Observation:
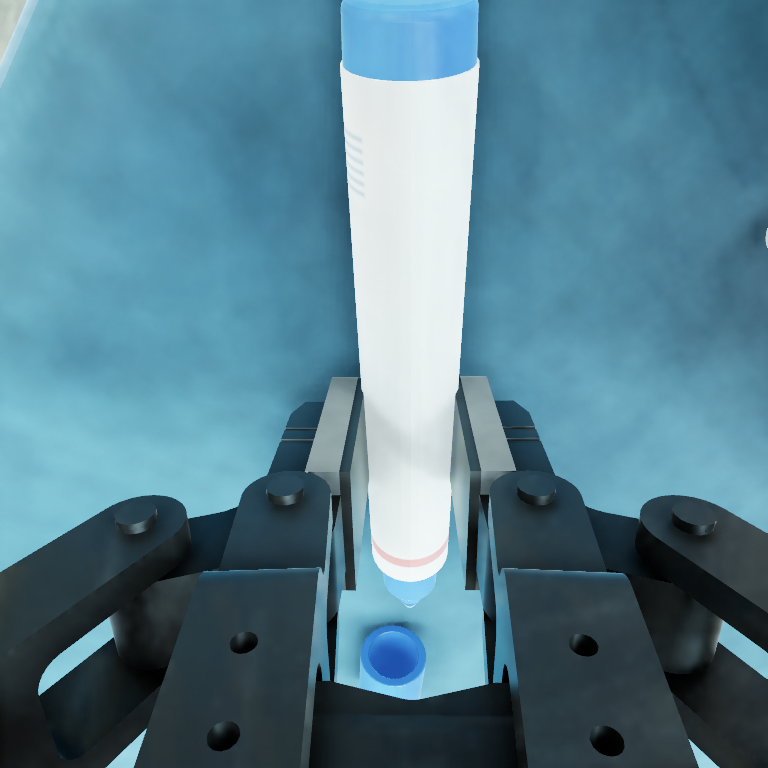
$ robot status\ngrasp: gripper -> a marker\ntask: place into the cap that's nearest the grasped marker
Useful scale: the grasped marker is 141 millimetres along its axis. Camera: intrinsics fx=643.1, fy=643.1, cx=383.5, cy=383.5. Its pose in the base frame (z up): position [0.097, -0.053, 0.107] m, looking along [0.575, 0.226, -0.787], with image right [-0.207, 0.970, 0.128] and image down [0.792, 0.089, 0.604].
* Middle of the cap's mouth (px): (393, 654)
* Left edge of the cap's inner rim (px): (369, 650)
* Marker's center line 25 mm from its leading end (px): (409, 550)
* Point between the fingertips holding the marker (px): (408, 436)
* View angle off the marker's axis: 29.9°
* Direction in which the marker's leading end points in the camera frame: [0.03, 0.75, 0.66]
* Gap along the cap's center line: 2.4 cm
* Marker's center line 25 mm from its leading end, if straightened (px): (417, 544)
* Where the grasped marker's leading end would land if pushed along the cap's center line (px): (403, 654)
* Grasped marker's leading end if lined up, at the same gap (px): (398, 605)
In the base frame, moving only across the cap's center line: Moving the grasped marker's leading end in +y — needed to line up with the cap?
No
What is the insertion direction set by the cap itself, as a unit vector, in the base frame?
[0.99, 0.16, 0.00]
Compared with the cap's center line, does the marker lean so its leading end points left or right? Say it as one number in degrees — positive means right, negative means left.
3.8
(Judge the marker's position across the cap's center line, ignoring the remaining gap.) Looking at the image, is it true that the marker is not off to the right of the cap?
No
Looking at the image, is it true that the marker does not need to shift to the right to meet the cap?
Yes
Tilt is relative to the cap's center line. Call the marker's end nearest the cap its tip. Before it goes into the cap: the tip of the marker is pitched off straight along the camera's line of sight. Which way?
Away from the lens
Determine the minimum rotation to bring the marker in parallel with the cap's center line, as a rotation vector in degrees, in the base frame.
[1, -3, -5]
